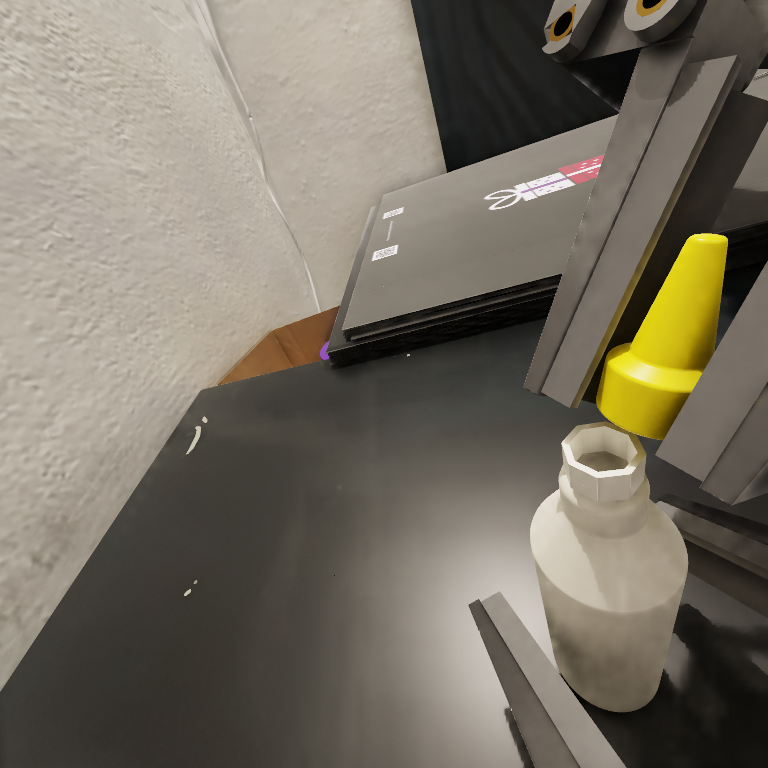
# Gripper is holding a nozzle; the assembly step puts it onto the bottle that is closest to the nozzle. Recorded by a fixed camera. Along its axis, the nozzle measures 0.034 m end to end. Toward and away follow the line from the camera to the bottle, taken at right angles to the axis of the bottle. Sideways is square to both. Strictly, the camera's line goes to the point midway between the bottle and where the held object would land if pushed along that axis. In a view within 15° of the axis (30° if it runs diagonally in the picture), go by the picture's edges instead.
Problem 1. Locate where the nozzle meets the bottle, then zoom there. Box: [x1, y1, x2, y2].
[338, 130, 768, 560]
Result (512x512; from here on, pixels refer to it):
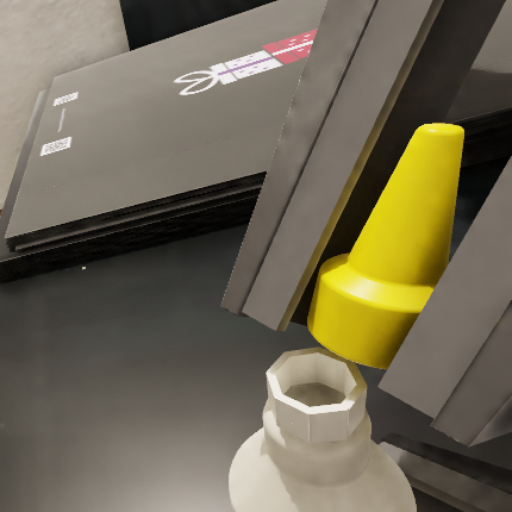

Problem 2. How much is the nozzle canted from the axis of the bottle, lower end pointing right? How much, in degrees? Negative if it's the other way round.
-10

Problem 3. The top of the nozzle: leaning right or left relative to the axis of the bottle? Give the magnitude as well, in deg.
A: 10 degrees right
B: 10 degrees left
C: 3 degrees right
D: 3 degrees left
A

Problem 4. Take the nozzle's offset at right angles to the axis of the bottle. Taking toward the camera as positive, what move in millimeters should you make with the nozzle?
7.0 mm

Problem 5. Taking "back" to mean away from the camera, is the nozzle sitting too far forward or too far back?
too far back

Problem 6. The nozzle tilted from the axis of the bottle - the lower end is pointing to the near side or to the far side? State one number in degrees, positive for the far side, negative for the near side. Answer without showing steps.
-13

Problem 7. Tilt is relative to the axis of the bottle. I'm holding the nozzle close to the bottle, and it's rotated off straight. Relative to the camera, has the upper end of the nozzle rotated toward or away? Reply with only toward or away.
away

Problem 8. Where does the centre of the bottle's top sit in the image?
(314, 378)

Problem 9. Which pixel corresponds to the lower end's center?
(371, 335)

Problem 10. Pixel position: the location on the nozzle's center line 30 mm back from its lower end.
(431, 156)

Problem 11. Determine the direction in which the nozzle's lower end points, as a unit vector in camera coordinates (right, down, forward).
[0.06, 0.86, 0.50]

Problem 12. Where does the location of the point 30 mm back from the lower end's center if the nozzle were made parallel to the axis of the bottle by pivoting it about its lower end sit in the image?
(387, 175)

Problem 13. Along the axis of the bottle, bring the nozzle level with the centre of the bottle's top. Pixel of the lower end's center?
(369, 354)
